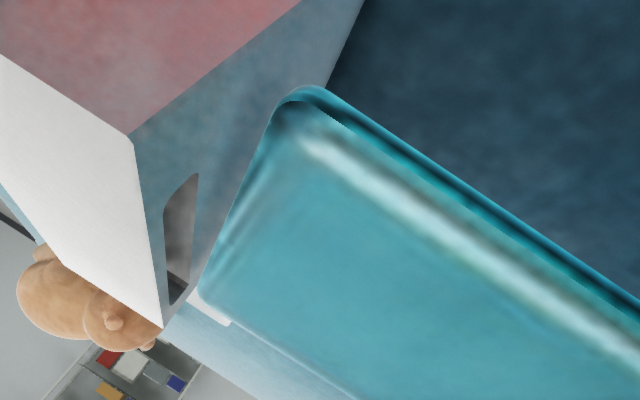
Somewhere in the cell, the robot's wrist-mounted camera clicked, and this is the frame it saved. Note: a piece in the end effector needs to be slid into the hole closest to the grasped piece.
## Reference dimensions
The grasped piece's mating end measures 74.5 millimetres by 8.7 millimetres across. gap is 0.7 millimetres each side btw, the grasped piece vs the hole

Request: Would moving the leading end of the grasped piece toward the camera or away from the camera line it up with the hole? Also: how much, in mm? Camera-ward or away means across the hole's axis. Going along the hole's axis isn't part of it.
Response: 19 mm away
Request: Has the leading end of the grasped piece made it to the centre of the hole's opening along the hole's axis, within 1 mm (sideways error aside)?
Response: No
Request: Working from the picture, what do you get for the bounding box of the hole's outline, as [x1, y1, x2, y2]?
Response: [163, 174, 197, 305]
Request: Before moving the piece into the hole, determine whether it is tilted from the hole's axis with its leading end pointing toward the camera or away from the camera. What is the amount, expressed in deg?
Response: 1 deg toward
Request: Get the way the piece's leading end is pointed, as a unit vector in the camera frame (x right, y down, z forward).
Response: [-0.84, -0.54, -0.02]
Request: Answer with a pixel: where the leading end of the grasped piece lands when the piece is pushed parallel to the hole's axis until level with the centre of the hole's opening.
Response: (203, 198)
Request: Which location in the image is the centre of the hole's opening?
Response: (180, 259)
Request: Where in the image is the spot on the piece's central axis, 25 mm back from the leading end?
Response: (321, 273)
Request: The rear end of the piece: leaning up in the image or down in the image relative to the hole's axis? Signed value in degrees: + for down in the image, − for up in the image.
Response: -1
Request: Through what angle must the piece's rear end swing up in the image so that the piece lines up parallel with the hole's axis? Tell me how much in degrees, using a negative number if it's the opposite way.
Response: -1
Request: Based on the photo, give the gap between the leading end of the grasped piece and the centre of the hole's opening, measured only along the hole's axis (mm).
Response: 7
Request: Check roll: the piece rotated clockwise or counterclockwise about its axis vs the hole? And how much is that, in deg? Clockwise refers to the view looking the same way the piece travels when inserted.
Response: 13 deg clockwise
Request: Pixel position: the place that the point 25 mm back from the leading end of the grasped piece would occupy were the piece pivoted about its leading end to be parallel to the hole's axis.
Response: (320, 274)
